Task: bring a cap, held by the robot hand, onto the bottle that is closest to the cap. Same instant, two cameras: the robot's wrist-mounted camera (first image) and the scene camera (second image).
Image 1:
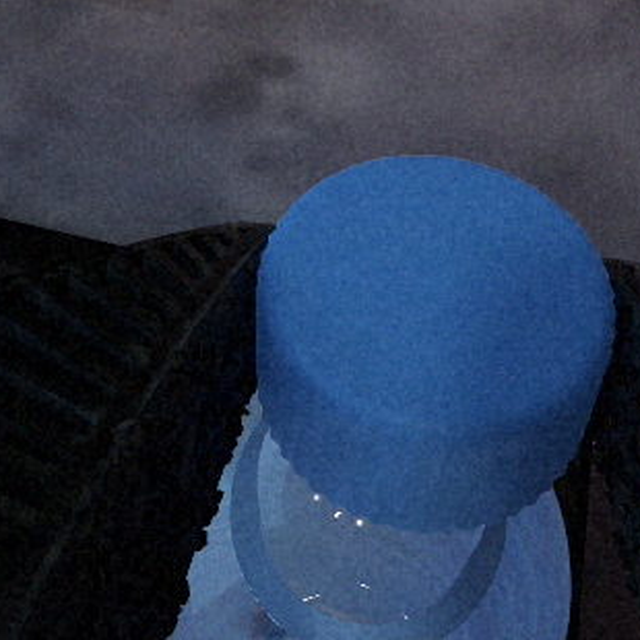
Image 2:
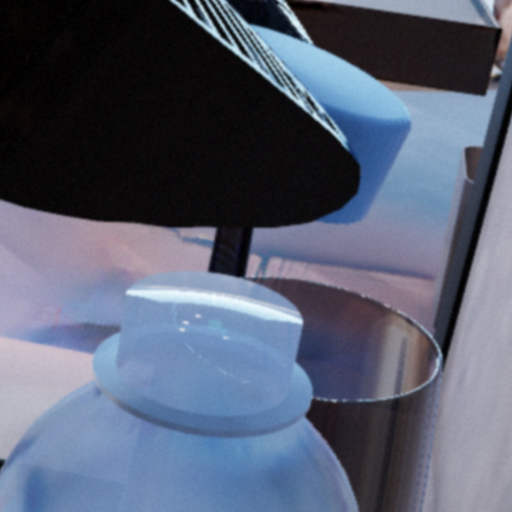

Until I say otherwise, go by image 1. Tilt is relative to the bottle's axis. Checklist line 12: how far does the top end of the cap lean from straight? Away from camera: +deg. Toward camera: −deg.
13.7°

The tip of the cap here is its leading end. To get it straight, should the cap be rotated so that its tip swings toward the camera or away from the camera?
Away from the camera

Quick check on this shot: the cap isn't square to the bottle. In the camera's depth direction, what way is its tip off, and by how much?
Toward the camera, 13.7°

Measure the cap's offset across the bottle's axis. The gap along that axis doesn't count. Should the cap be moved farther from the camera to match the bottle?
No

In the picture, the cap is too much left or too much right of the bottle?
Too much right
